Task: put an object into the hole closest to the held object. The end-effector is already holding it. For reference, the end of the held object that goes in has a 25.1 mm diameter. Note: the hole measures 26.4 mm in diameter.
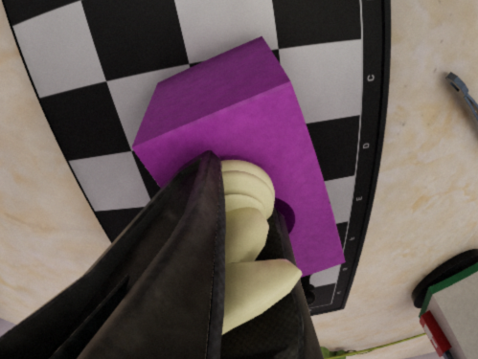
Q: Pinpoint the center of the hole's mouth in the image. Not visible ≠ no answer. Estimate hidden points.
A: (255, 225)

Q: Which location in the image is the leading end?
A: (230, 194)

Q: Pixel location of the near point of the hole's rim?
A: (253, 196)

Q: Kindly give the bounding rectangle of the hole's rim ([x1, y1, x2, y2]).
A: [215, 195, 295, 249]

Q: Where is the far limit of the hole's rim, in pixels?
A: (257, 249)

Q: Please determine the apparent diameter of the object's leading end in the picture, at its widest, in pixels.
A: 87 px

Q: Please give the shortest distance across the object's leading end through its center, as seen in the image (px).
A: 66 px

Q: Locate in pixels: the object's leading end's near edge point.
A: (224, 158)

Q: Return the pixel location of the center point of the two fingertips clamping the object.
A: (210, 209)

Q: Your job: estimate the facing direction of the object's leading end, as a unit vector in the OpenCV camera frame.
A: [0.00, -0.49, 0.87]

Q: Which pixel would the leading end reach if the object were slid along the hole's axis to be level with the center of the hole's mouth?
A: (229, 188)

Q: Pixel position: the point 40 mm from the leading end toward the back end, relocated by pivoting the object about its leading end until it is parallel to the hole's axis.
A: (236, 324)

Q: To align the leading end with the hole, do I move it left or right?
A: right

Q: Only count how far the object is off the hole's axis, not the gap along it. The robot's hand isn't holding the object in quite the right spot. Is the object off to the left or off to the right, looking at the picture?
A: It's off to the left.

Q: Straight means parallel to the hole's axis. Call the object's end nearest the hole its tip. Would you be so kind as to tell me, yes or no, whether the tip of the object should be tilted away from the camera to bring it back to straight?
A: No

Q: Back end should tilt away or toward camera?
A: away

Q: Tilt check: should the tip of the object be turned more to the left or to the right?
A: right

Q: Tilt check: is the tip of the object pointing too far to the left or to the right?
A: left

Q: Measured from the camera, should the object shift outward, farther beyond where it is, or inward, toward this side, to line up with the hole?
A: Outward

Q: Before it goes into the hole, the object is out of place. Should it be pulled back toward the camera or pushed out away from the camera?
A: Pushed out

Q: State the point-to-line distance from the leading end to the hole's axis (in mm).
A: 18.6 mm
